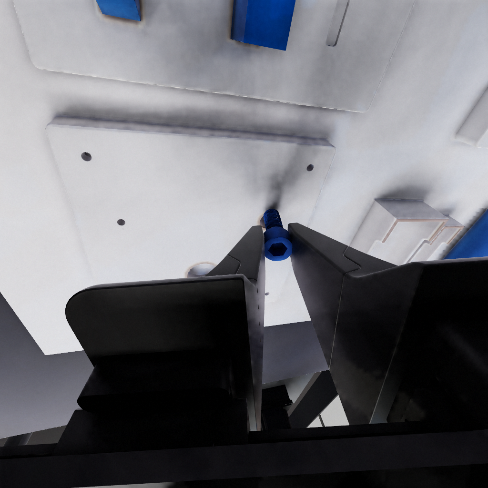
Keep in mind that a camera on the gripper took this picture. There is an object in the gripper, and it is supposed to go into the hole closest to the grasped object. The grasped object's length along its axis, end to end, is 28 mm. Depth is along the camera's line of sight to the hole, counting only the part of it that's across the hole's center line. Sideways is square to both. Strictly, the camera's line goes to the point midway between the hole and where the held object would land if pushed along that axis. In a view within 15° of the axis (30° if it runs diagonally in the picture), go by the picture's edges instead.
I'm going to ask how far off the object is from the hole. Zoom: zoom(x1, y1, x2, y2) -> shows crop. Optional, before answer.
zoom(220, 180, 320, 280)
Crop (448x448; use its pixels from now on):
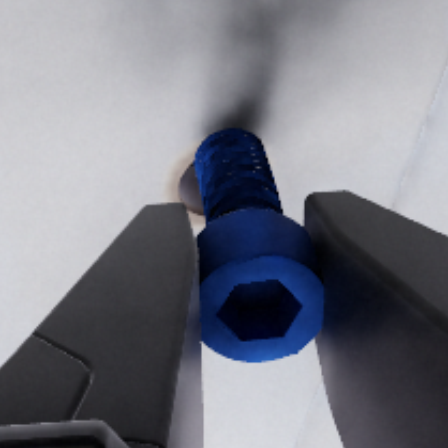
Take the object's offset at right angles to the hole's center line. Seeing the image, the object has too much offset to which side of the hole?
The right
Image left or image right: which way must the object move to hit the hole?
Image left
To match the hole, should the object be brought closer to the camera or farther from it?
Farther
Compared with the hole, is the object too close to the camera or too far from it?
Too close
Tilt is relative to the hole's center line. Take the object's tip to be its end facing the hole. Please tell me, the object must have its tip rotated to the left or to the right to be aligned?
To the left.
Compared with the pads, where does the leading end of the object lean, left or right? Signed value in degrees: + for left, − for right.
-1
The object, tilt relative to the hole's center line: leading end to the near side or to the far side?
far side
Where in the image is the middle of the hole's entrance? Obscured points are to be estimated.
(216, 183)
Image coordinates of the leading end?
(229, 157)
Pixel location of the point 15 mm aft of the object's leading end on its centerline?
(244, 231)
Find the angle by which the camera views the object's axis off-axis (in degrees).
30
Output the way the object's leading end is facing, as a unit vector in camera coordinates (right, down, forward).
[-0.01, -0.59, 0.81]
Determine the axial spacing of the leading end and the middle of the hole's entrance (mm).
2.2
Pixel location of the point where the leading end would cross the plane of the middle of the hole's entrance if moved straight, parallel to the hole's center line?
(223, 146)
